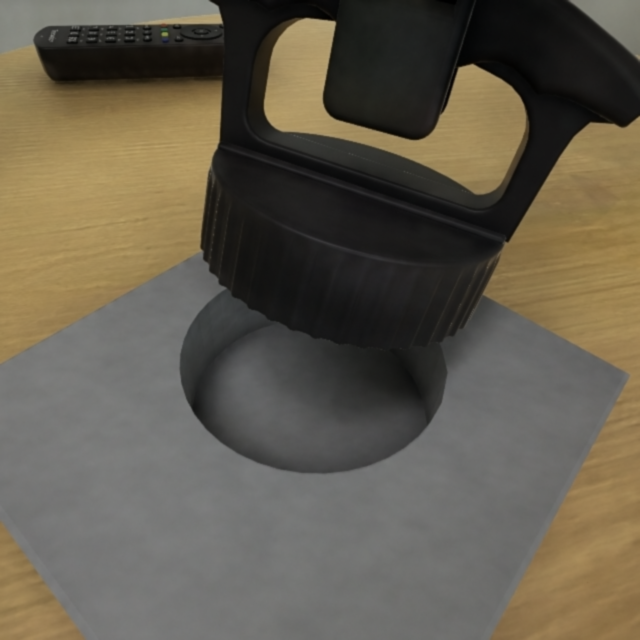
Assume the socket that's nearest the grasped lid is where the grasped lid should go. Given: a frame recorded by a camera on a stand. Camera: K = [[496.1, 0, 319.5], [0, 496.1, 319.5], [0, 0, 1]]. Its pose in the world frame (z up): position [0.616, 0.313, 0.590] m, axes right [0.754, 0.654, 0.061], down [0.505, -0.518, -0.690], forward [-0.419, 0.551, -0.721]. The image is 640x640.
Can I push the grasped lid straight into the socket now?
No. Tilt the grasped lid's top 9.0° left and 10.9° toward the camera, pivoting on its bottom. Shift the grasped lid 4 mm left and 10 mm toward the camera. Then slide it straight in.

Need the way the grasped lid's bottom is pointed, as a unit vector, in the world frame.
[-0.02, -0.24, -0.97]

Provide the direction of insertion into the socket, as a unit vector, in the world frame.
[0.00, 0.00, -1.00]

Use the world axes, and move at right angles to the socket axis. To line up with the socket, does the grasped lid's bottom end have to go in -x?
no

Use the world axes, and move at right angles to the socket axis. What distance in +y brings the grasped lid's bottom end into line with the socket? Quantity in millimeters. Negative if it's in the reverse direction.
-11
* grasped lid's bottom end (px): [340, 261]
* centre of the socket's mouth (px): [315, 351]
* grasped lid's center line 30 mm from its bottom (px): [375, 143]
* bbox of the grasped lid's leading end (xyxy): [200, 200, 471, 351]
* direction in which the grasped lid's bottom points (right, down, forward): [-0.23, 0.79, 0.57]
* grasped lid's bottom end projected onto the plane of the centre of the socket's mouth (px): [332, 325]
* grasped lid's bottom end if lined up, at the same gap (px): [320, 287]
